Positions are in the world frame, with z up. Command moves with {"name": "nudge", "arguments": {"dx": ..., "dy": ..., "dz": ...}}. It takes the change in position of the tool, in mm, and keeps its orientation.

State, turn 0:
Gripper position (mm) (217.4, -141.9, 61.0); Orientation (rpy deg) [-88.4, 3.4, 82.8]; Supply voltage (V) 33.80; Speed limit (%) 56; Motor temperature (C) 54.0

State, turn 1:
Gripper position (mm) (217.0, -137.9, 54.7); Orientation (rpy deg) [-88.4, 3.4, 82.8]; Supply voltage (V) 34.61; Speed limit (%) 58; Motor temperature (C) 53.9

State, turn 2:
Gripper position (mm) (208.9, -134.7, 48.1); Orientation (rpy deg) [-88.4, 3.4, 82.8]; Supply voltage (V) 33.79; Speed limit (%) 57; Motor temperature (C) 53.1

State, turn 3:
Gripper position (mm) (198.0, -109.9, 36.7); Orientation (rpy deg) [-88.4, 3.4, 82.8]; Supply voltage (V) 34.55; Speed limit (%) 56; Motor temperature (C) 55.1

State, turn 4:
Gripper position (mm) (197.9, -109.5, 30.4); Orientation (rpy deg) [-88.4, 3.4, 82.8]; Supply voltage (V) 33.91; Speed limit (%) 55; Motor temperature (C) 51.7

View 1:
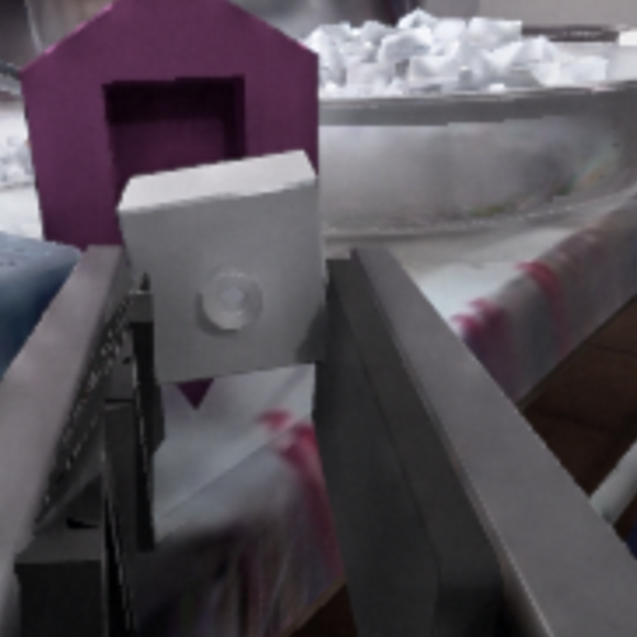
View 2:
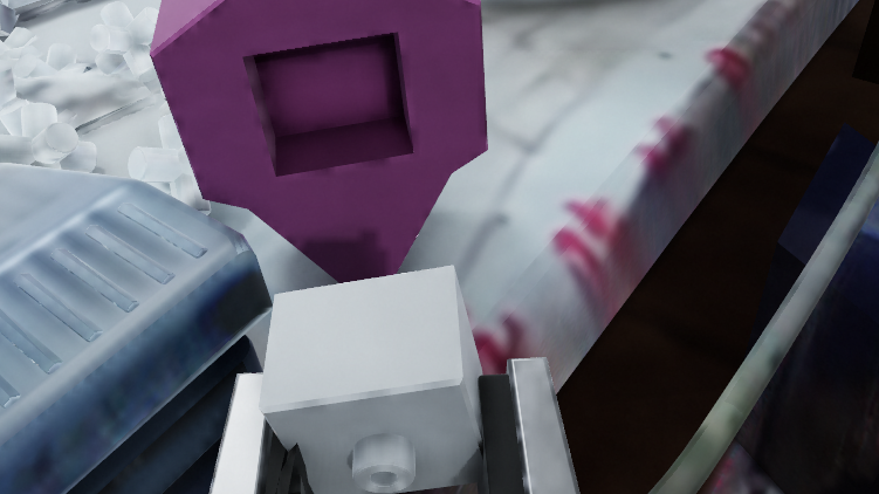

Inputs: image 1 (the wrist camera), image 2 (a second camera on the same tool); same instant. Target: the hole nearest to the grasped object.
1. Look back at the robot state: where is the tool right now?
(197.9, -109.5, 30.4)
